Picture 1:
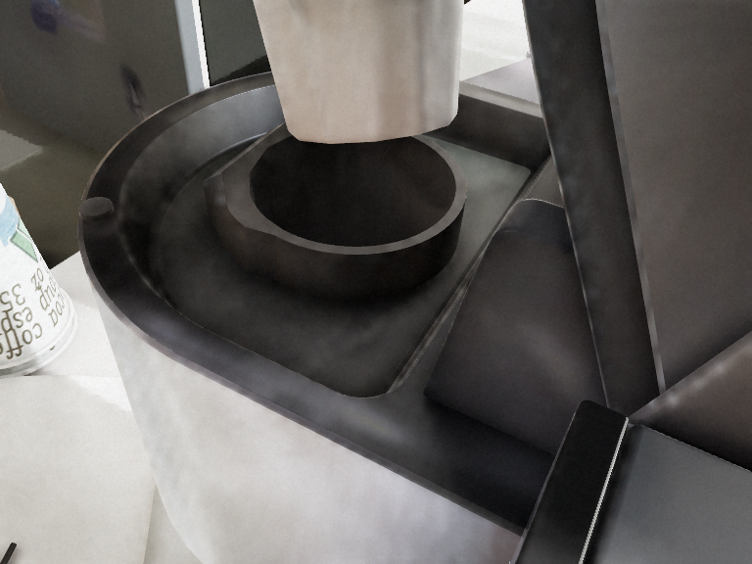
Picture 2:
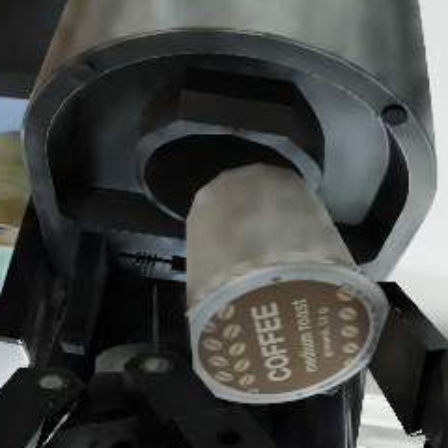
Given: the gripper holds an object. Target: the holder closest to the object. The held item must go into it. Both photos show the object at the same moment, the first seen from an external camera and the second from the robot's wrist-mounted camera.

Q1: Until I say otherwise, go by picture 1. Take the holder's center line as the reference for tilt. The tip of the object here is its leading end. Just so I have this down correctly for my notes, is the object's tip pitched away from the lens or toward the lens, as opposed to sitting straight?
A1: Toward
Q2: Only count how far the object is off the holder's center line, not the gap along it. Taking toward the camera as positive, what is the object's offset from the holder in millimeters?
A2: -8.0 mm
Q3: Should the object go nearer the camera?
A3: Yes
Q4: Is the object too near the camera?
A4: No
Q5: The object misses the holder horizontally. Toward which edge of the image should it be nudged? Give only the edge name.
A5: left
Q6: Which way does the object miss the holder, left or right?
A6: right
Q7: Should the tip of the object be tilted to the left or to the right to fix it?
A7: The tip should be tilted to the left.
